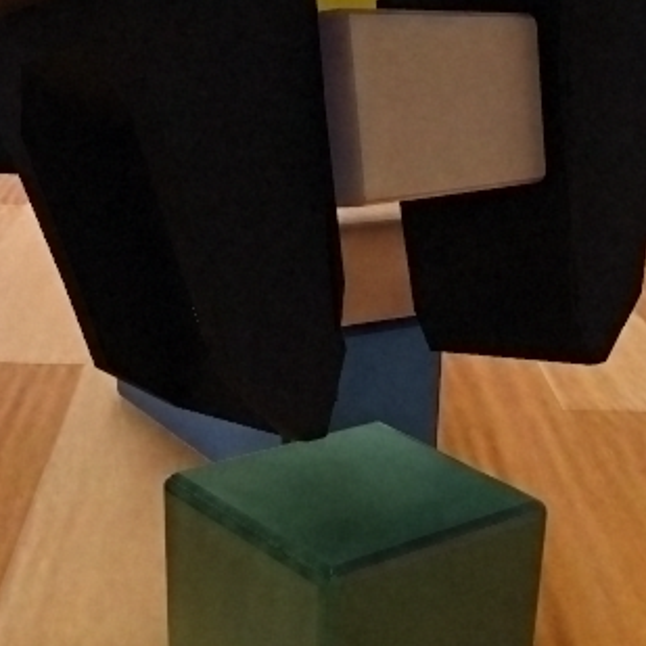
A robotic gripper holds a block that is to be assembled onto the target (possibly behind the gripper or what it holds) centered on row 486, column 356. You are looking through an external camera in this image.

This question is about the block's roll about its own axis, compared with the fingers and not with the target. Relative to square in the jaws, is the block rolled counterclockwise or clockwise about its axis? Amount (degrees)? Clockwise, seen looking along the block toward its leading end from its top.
9 degrees counterclockwise

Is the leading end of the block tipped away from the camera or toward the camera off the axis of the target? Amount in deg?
9 degrees toward

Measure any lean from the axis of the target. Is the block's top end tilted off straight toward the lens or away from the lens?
Away from the lens, 9 degrees.

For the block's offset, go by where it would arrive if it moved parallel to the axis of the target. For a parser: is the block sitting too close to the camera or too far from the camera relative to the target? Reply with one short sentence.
It is too close to the camera.

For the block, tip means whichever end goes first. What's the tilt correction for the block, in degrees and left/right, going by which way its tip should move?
7° left

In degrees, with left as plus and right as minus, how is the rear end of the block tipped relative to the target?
+7°

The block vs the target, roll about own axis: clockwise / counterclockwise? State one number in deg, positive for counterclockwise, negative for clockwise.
11

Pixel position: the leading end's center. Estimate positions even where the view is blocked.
(351, 197)

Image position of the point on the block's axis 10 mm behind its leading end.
(340, 83)

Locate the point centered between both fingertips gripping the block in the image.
(395, 382)

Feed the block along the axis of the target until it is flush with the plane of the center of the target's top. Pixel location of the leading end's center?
(342, 496)

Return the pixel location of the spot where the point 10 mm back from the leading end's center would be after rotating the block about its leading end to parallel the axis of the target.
(354, 84)

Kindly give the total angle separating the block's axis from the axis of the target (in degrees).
12

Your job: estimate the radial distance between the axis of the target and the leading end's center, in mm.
3.0
